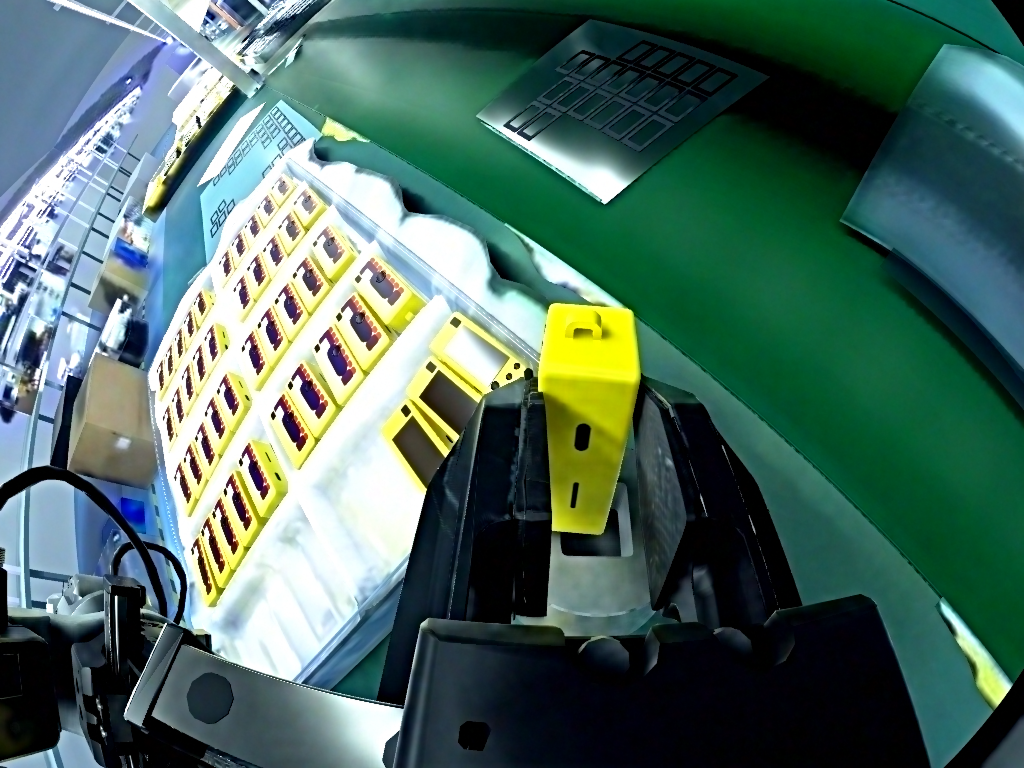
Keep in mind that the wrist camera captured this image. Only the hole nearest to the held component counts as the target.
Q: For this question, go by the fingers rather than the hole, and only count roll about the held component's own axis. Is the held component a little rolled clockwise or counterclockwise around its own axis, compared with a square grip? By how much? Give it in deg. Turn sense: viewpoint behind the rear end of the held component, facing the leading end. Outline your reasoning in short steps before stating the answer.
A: Across its leading end, its midline runs from (539, 495) to (604, 501)
Square in the fingers, that would run from (539, 498) to (604, 499)
So it's rolled about 5° clockwise
Answer: Clockwise, 5°
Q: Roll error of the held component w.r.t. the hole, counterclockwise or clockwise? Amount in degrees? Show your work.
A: Across its leading end, its midline runs from (539, 495) to (604, 501)
Matched to the hole, that would run from (539, 498) to (604, 499)
So it's rolled about 5° clockwise
Answer: Clockwise, 5°
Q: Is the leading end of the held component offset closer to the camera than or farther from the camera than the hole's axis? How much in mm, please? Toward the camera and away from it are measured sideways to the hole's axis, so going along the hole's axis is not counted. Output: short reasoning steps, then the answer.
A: Leading end at (571, 499), hole at (595, 517)
Gap along the axis ≈ 1.4 mm
Pushed straight in, it lands at (571, 501)
Its miss has a component of 10.4 px farther from the camera
Scale that way ≈ 2.72 px/mm
Offset = 10.4 / 2.72 = 3.8 mm
Answer: Farther, 3.8 mm
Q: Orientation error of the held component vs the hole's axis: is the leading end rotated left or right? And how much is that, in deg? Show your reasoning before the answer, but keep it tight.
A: Leading end at (571, 499)
50 mm back along its center line: (587, 372)
If it were straight, that would be at (592, 372)
The difference has a component of 5.0 px left
At about 4.42 px/mm, that's 5.0 / 4.42 = 1.1 mm
Its rear end leans asin(1.1 / 50) = 1° that way, so its leading end points right
Answer: Right, 1°
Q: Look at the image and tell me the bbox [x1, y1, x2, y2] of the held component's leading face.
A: [534, 464, 605, 537]
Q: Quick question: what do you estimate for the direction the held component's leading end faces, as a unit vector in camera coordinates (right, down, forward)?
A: [0.03, 0.75, 0.66]
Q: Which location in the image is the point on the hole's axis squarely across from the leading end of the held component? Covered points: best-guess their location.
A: (596, 514)
